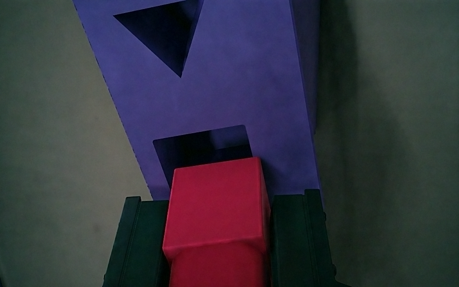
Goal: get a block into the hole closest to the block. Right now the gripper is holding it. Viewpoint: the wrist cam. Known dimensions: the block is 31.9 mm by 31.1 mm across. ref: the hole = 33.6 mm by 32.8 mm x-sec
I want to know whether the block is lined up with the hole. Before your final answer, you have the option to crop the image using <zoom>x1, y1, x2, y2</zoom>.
<zoom>80, 37, 330, 287</zoom>
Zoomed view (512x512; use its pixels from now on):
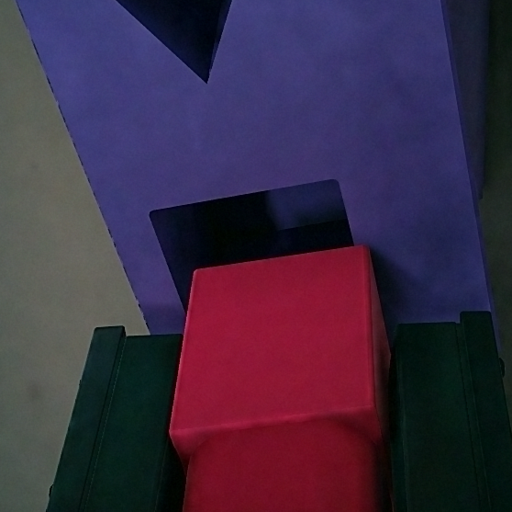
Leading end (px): x=297, y=324
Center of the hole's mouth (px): x=265, y=271
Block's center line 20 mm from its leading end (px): x=294, y=404
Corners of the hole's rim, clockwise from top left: x=147, y=211, x=337, y=178, x=374, y=328, x=200, y=354
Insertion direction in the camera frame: [0.02, -0.59, 0.81]
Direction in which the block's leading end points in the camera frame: [0.02, -0.58, 0.81]
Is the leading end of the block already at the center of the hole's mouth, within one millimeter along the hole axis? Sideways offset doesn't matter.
Yes
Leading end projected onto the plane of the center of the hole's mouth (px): x=297, y=322
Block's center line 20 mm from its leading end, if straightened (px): x=294, y=404
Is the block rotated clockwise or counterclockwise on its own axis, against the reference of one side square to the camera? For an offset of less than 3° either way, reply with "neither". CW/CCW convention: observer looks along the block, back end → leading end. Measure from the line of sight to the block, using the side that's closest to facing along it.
Counterclockwise
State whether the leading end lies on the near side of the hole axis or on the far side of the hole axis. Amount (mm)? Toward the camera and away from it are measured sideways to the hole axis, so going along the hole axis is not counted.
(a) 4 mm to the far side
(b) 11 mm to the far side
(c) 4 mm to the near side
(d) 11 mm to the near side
b
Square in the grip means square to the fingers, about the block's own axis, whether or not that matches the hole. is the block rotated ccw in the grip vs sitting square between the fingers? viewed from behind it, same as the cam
yes
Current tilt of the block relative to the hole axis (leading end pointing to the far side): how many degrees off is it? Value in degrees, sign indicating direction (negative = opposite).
0
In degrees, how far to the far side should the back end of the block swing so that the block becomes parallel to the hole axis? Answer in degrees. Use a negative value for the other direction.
0
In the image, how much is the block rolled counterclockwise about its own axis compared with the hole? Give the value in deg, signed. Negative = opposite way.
-1
